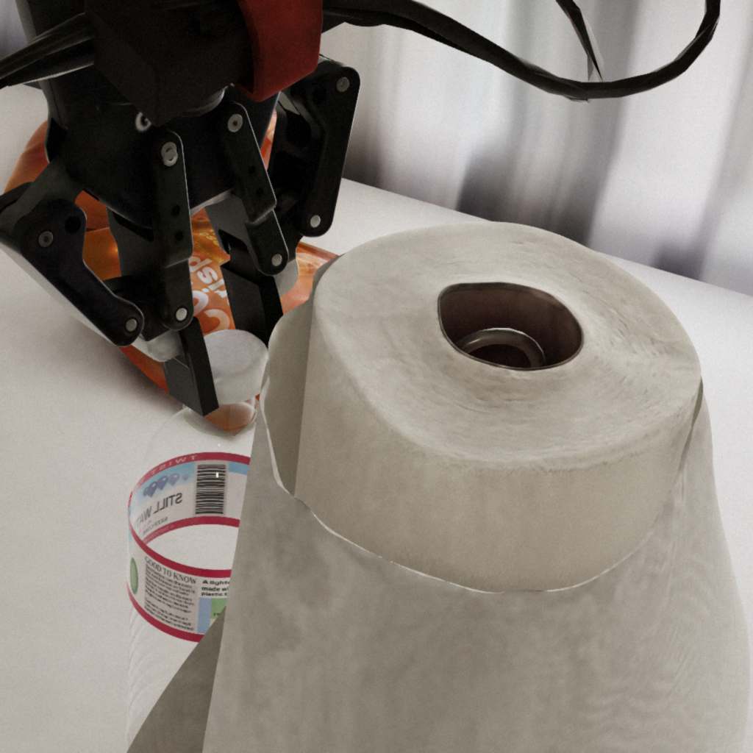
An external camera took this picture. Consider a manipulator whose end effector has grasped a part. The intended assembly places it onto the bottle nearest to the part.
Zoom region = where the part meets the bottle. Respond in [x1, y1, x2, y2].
[160, 290, 320, 450]
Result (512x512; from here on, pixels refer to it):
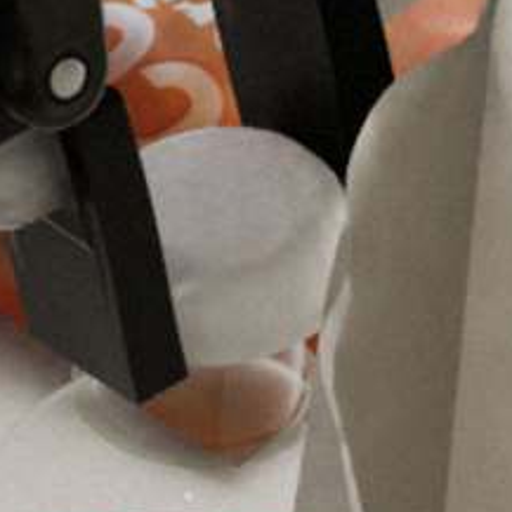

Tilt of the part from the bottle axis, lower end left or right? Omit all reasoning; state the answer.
Right

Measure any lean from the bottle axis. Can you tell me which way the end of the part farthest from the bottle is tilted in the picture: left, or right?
Left

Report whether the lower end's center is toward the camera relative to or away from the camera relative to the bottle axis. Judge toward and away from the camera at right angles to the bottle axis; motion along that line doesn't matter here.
Away

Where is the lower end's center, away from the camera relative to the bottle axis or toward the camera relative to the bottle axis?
Away

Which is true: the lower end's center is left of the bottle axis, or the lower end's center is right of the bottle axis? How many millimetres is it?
2.4 mm right
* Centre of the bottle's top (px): (203, 308)
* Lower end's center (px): (226, 284)
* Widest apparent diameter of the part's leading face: 263 px
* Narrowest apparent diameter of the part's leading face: 162 px
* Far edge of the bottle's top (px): (206, 245)
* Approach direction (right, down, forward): [-0.09, 0.79, 0.61]
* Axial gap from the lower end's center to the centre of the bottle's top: 2.6 mm
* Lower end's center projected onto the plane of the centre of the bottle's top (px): (225, 303)
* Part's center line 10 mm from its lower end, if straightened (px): (231, 211)
